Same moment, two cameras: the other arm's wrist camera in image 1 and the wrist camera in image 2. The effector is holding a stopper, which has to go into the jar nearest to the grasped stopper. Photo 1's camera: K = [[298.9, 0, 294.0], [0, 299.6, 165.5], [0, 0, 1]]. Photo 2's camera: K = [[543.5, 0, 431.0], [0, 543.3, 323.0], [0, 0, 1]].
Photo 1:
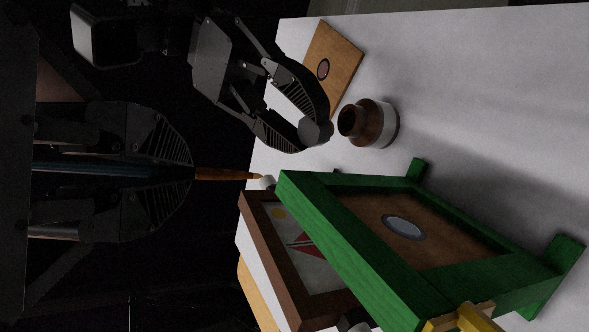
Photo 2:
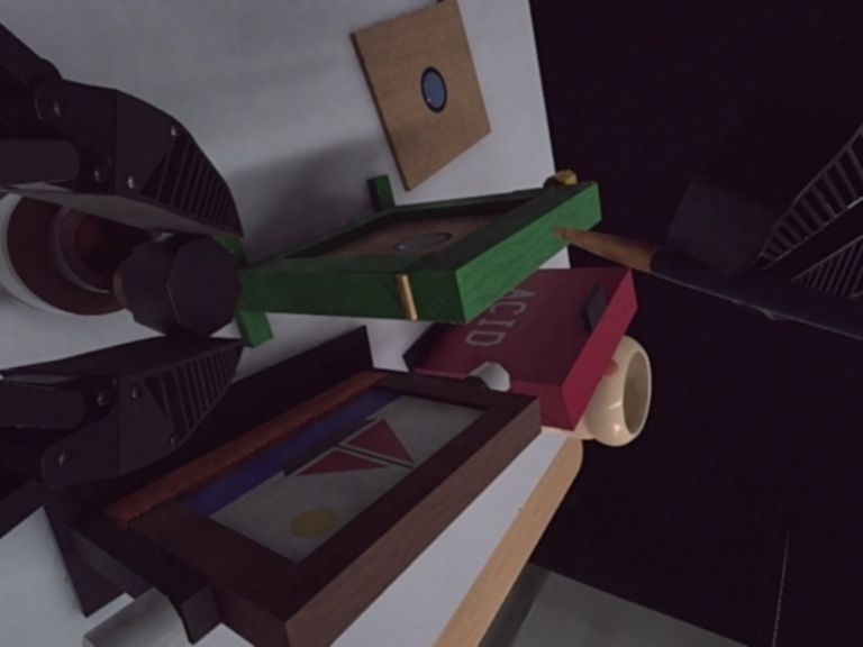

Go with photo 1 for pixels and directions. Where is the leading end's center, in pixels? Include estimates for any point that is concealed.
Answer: x=327, y=128

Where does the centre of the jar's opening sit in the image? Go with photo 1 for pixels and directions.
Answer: x=347, y=120

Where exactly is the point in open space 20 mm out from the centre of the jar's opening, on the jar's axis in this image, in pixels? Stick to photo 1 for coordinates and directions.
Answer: x=332, y=117

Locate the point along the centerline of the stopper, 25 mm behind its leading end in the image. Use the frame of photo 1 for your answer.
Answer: x=310, y=130

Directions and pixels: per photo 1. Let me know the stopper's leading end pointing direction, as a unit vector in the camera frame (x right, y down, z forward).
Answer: [0.73, -0.17, 0.66]

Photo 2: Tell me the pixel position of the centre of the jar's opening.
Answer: x=115, y=243

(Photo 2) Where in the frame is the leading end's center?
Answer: x=138, y=284

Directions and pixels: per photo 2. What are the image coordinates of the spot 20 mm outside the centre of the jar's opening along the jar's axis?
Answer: x=142, y=240

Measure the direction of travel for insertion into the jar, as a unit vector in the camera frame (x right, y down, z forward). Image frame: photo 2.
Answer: [-0.79, -0.05, 0.61]

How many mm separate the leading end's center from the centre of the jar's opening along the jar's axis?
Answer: 17 mm

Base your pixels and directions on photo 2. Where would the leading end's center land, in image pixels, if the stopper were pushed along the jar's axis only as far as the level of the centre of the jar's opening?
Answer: x=116, y=284

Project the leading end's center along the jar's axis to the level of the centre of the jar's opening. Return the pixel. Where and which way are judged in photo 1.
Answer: x=340, y=130

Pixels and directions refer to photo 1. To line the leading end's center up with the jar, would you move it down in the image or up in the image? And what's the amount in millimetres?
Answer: up, 12 mm

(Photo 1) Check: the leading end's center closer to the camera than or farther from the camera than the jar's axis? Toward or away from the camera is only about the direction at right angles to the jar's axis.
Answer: farther

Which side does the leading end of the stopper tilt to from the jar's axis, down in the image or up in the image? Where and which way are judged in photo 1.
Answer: up

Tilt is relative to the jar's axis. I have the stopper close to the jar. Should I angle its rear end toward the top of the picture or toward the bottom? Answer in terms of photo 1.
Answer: Top

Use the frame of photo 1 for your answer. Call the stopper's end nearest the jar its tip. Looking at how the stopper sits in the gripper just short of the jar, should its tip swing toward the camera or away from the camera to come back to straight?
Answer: Its tip should swing 13.9° toward the camera.

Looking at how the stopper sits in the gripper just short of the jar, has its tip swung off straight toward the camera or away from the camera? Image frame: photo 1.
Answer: Its tip has swung 13.9° away from the camera.
